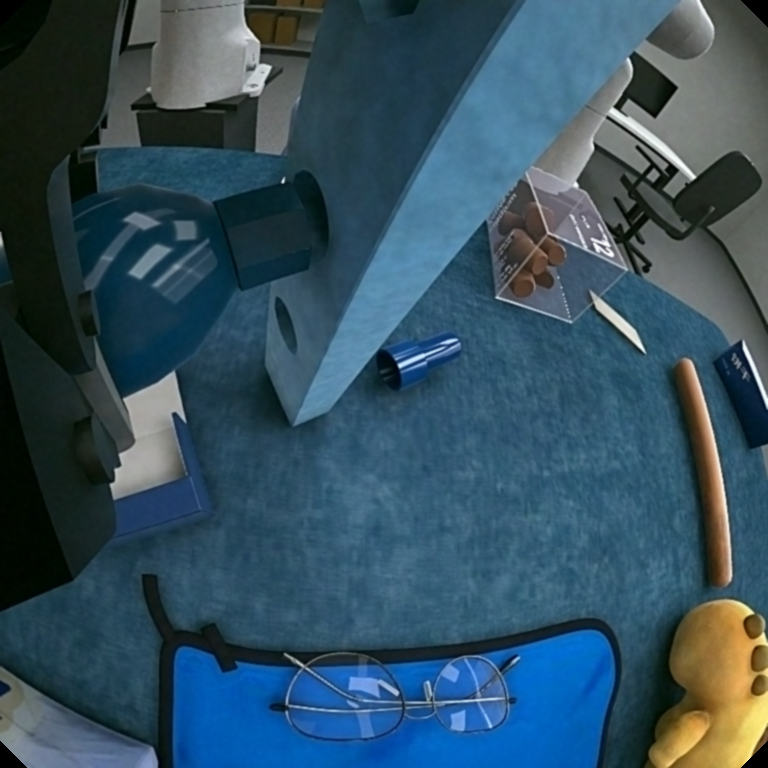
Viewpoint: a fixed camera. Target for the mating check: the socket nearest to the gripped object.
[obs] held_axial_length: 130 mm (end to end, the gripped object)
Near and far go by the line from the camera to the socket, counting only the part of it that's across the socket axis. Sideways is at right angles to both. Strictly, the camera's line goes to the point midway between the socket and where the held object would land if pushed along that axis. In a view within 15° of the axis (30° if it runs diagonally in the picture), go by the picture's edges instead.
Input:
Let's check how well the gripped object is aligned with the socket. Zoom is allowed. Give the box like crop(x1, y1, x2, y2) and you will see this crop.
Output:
crop(0, 40, 380, 420)
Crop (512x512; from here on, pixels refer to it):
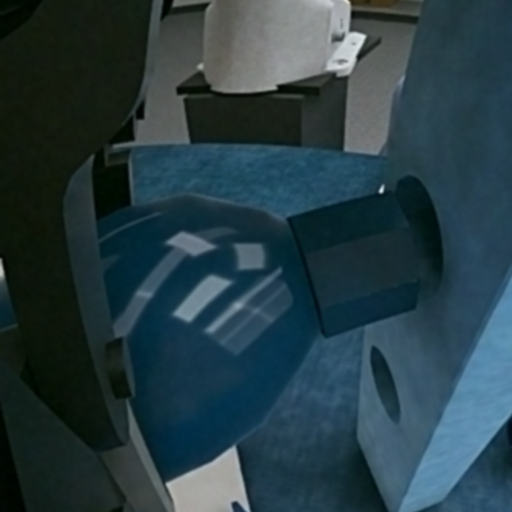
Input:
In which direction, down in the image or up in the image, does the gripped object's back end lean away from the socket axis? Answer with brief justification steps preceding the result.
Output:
Leading end at (397, 248)
30 mm back along its center line: (222, 309)
If it were straight, that would be at (218, 299)
The difference has a component of 11.0 px down in the image
At about 6.33 px/mm, that's 11.0 / 6.33 = 1.7 mm
Its back end leans asin(1.7 / 30) = 3° that way, so its leading end points up in the image
Answer: down
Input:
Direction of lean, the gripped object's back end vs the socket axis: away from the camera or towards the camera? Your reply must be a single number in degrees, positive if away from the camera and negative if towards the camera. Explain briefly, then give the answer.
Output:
If it were straight, the gripped object would be seen about 72° from end-on
It's seen about 75° from end-on
Its back end leans 75 - 72 = 3° away from the camera, so its leading end points towards the camera
Answer: 3
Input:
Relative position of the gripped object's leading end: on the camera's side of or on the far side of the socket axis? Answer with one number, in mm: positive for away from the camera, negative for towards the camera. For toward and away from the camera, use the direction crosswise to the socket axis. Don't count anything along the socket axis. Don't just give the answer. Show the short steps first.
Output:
Leading end at (397, 248), socket at (414, 238)
Gap along the axis ≈ 3.8 mm
Pushed straight in, it lands at (419, 244)
Its miss has a component of 3.5 px towards the camera
Scale that way ≈ 2.09 px/mm
Offset = 3.5 / 2.09 = 1.7 mm
Answer: -1.7
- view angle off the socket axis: 70 degrees
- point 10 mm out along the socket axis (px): (358, 250)
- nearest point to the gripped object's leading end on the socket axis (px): (393, 242)
